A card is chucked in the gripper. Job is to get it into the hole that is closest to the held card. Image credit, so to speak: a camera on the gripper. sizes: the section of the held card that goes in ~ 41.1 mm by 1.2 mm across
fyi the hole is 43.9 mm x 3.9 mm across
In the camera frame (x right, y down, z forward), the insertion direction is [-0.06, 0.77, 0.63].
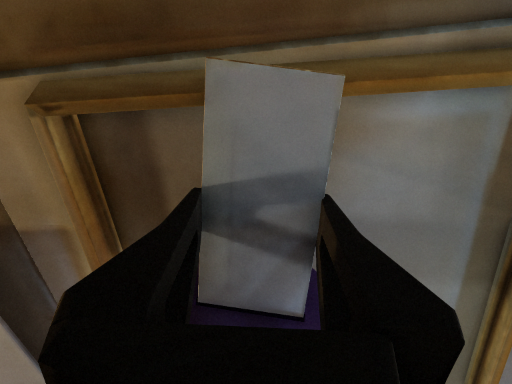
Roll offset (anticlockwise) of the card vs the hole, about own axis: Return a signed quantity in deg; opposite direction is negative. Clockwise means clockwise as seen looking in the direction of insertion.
0
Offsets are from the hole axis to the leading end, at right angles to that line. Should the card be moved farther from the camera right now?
Yes
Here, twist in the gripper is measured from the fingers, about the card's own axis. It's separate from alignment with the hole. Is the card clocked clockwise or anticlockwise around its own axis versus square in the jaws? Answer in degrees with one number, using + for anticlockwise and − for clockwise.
-7
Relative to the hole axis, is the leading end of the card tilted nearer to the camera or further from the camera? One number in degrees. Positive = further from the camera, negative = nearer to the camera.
-8
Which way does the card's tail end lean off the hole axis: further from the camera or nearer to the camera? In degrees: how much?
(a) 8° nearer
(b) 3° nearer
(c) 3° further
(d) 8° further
d
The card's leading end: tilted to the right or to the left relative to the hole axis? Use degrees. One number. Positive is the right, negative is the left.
-1
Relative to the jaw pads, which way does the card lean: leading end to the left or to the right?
left
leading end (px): (250, 309)
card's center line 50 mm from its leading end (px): (261, 199)
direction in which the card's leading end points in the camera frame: [-0.08, 0.85, 0.51]
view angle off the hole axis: 39°
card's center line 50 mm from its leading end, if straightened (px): (258, 211)
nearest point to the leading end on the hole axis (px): (249, 305)
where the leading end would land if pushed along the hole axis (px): (249, 313)
